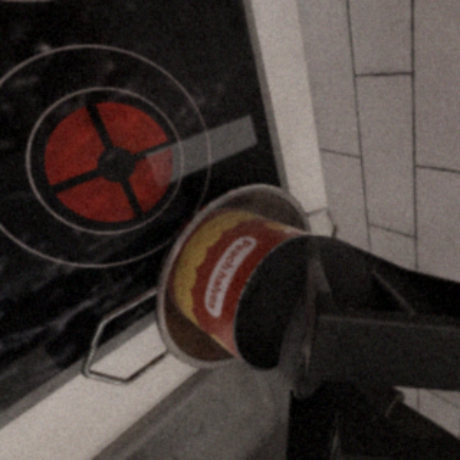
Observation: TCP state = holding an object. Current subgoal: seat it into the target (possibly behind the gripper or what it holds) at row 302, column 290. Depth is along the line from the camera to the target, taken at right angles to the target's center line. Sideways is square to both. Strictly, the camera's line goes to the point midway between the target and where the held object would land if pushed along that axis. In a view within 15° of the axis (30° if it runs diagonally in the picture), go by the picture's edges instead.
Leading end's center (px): [314, 317]
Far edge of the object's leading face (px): [328, 326]
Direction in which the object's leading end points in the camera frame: [-0.87, -0.30, 0.38]
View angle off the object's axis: 73 deg
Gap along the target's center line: 10.5 mm
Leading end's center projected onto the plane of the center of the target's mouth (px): [298, 307]
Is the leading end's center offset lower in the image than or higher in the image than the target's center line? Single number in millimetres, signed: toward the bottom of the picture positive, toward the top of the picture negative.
+0.7
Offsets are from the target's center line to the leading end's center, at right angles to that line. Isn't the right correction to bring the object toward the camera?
Yes
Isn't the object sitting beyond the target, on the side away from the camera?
Yes
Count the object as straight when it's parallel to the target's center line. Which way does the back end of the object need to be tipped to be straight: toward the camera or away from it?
The back end needs to be tipped toward the camera.
